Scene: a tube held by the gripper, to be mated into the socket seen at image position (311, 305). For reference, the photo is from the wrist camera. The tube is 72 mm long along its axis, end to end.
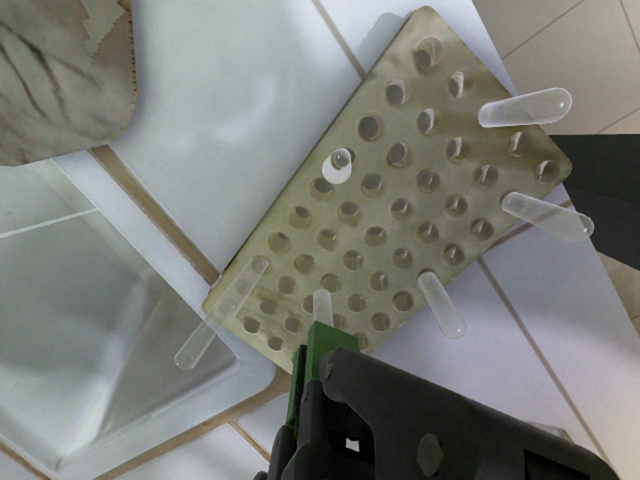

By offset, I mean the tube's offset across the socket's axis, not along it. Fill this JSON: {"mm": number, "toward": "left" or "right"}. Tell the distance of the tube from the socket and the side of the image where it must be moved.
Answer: {"mm": 5.0, "toward": "left"}
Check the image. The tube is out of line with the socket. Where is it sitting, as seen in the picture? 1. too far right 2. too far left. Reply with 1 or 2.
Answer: 1
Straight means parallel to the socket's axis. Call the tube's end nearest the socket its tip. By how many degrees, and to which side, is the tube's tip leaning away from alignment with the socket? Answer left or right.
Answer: 7 degrees, left
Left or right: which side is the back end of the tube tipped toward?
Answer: Right
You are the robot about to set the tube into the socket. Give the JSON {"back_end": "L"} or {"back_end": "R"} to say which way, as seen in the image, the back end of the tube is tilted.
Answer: {"back_end": "R"}
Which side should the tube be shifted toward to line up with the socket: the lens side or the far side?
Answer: the far side
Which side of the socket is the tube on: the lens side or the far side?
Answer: the lens side
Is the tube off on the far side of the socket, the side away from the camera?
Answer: No
